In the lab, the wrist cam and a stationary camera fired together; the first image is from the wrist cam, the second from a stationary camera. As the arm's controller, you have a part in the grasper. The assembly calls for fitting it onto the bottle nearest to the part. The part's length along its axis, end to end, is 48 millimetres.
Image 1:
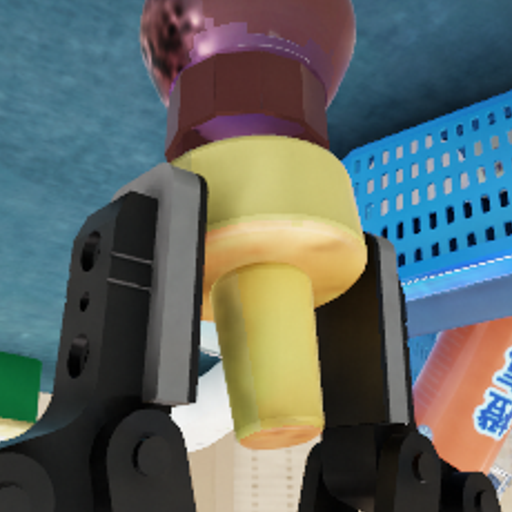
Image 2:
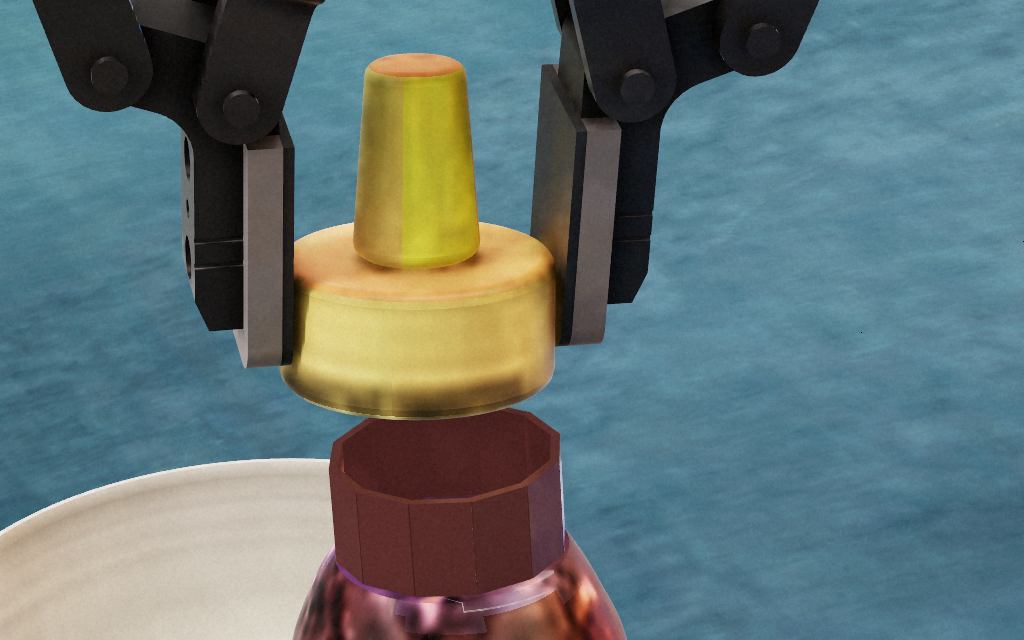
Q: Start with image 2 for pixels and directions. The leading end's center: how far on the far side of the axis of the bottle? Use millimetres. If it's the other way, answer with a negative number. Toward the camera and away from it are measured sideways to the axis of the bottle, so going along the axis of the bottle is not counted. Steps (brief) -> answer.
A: Image 2: leading end at [417, 377], bottle at [445, 450]
Image 1: leading end at [248, 195], bottle at [248, 161]
Let g be the gap along the axis, d the offset away from image 2's camera, and s the offset to the right in image 2
s ≈ -3.3 mm
In image 2 it looks 11.2 mm out along the axis: 0.9 g + 0.44 d = 11.2
In image 1 it looks 6.6 mm out along the axis: 0.82 g - 0.38 d + 0.43 s = 6.6
Solving: g = 11.1 mm, d = 2.8 mm
So: 2.8

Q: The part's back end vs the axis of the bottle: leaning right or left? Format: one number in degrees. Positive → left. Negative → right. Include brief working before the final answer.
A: Leading end at [417, 377]
30 mm back along its center line: [416, 182]
If it were straight, that would be at [403, 189]
The difference has a component of 13.4 px right
At about 6.88 px/mm, that's 13.4 / 6.88 = 1.9 mm
Its back end leans asin(1.9 / 30) = 4° that way, so its leading end points left
So: -4

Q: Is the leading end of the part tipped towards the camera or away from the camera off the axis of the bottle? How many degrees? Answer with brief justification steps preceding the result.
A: If it were straight, the part would be seen about 65° from end-on
It's seen about 71° from end-on
Its back end leans 71 - 65 = 6° away from the camera, so its leading end points towards the camera
So: Towards, 6°

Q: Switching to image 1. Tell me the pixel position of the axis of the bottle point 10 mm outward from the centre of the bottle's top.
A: [248, 201]

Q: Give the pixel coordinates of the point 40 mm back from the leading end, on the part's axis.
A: [274, 392]

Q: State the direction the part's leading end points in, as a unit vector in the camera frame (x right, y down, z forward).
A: [-0.14, -0.84, 0.53]

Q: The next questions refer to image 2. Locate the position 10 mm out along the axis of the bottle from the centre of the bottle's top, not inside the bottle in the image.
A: [440, 390]

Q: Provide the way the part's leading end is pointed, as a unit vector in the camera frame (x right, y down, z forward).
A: [0.00, 0.95, 0.31]

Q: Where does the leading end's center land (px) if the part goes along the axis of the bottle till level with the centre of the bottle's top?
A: [422, 444]

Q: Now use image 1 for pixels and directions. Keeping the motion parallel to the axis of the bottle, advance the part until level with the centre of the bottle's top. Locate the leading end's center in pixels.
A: [248, 149]
